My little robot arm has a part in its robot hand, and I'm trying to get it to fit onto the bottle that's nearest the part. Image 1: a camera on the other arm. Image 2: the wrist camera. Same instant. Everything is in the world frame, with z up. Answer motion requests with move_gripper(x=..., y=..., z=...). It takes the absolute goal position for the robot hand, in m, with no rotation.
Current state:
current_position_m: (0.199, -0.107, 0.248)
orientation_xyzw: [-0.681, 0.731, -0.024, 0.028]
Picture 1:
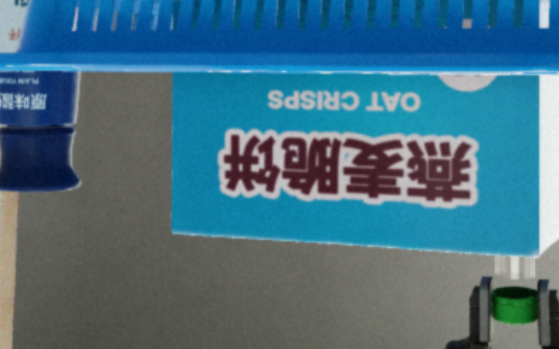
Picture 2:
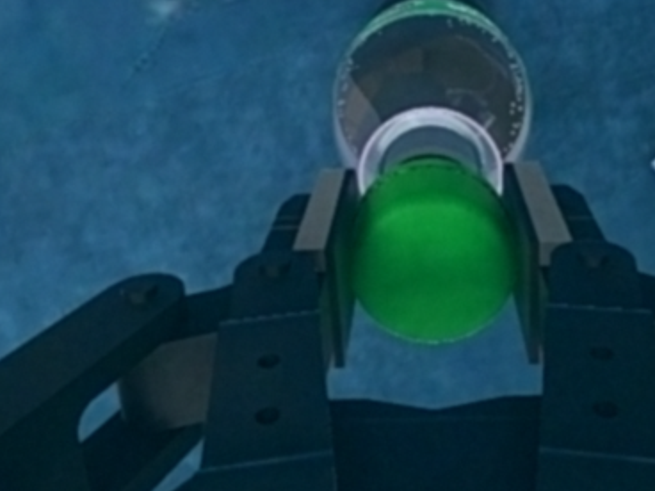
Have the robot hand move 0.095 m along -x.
move_gripper(x=0.104, y=-0.107, z=0.248)
